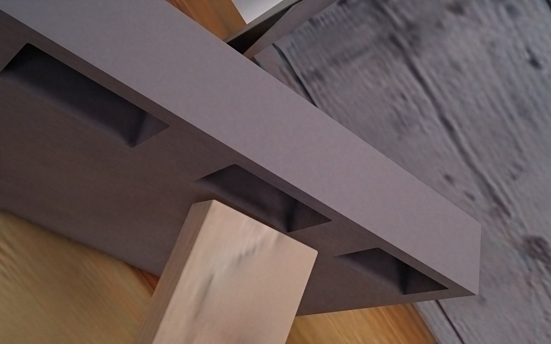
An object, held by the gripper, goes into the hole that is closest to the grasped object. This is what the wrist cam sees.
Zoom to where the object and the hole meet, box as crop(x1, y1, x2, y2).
crop(160, 54, 450, 344)
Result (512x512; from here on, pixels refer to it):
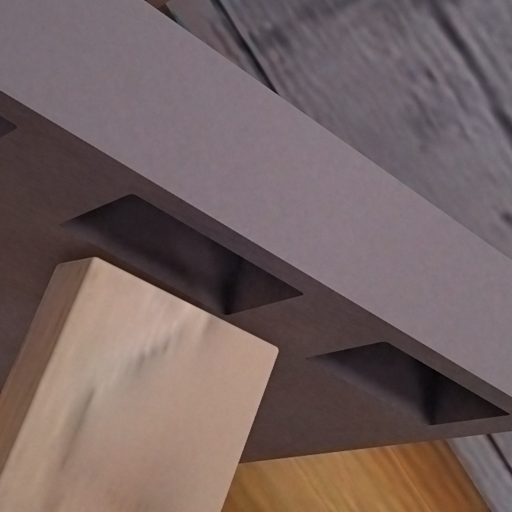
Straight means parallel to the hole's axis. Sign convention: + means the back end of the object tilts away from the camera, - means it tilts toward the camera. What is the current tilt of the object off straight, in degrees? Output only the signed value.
+11
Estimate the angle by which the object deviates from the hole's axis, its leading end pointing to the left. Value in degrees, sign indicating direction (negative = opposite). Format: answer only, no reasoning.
-9
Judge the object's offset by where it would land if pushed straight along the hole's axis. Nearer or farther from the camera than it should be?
farther
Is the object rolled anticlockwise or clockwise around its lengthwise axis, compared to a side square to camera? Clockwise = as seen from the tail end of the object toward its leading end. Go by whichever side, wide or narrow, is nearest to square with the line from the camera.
Clockwise
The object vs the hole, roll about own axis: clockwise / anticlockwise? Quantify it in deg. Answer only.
Anticlockwise, 10°
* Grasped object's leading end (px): [168, 304]
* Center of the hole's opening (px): [183, 260]
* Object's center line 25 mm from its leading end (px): [96, 484]
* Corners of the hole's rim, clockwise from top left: [57, 224], [132, 192], [305, 294], [225, 315]
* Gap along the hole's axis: 0.60 cm
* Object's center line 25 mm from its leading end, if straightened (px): [126, 487]
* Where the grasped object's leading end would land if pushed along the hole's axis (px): [177, 264]
